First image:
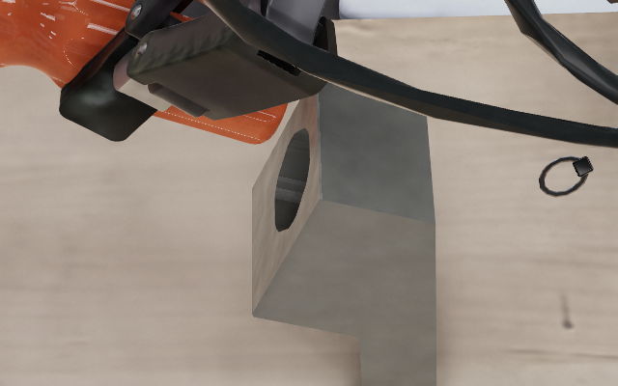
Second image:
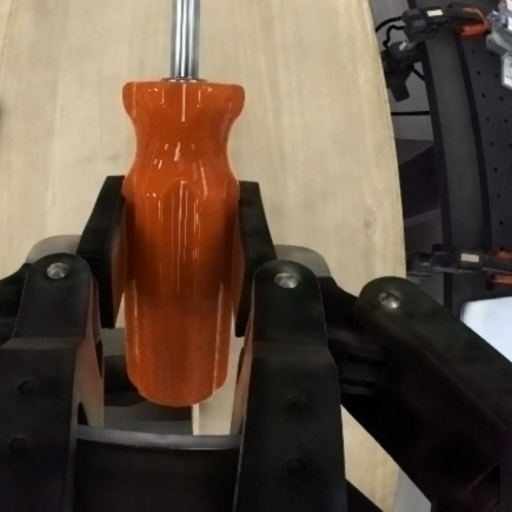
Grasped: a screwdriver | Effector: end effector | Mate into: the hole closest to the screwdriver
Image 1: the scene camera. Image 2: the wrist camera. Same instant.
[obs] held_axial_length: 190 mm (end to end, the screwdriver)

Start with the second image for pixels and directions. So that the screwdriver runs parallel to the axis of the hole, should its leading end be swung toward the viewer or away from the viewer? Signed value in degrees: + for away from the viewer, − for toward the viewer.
-2
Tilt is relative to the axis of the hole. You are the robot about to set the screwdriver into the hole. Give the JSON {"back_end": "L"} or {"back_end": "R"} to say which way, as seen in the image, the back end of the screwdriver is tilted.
{"back_end": "R"}
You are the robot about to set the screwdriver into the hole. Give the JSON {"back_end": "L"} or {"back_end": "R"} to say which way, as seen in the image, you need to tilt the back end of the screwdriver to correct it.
{"back_end": "L"}
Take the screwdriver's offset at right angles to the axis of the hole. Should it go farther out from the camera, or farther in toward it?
Farther out from the camera, 13.5 mm.
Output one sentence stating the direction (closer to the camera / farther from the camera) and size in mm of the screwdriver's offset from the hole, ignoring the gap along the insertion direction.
The screwdriver is 13.5 mm closer to the camera.
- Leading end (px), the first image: (281,99)
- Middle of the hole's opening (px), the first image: (291,180)
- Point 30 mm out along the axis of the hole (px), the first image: (190,158)
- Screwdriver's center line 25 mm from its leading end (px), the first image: (198,74)
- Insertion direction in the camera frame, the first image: [0.94, 0.20, 0.28]
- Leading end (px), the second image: (177,381)
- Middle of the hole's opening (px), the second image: (119,378)
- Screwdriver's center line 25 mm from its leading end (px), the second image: (178,310)
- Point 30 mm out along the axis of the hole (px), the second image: (107,299)
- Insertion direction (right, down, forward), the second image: [0.05, 0.98, 0.17]
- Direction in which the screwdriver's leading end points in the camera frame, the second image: [-0.02, 0.98, 0.19]
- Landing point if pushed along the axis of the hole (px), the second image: (178,398)
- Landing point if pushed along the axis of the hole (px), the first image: (302,104)
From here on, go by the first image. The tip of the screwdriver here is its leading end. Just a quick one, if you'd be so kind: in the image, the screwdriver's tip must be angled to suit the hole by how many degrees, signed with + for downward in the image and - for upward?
-4°
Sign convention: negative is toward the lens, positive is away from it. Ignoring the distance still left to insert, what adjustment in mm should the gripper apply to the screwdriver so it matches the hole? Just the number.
-6.0
